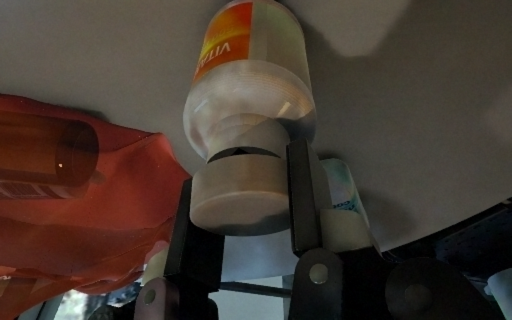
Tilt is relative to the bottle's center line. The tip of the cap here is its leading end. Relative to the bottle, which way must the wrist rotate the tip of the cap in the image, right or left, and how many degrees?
Right, 5 degrees
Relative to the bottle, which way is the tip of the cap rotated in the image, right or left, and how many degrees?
Left, 5 degrees
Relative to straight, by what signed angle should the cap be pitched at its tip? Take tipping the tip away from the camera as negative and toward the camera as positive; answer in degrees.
-7°
